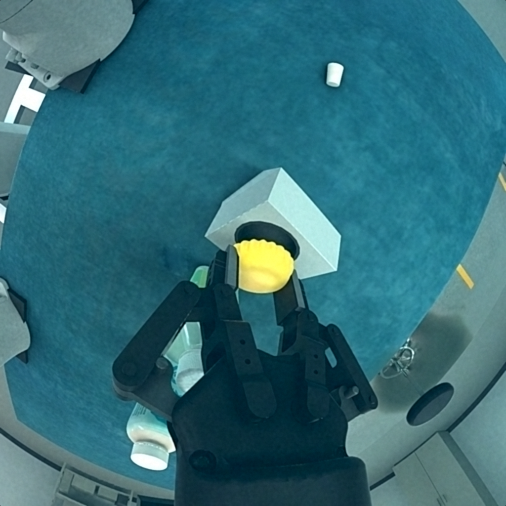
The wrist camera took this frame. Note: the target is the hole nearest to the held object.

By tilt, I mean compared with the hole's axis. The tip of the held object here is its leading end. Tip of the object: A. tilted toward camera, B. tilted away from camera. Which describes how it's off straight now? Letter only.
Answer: B

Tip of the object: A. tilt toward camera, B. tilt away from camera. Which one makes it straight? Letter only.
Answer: A

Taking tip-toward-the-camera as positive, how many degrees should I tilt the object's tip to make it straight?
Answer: 2 degrees

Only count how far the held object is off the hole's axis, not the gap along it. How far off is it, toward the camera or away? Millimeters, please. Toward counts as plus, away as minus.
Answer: +11.2 mm

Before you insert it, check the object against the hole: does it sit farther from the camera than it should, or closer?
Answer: Closer

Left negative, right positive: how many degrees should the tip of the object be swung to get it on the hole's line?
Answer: 11°
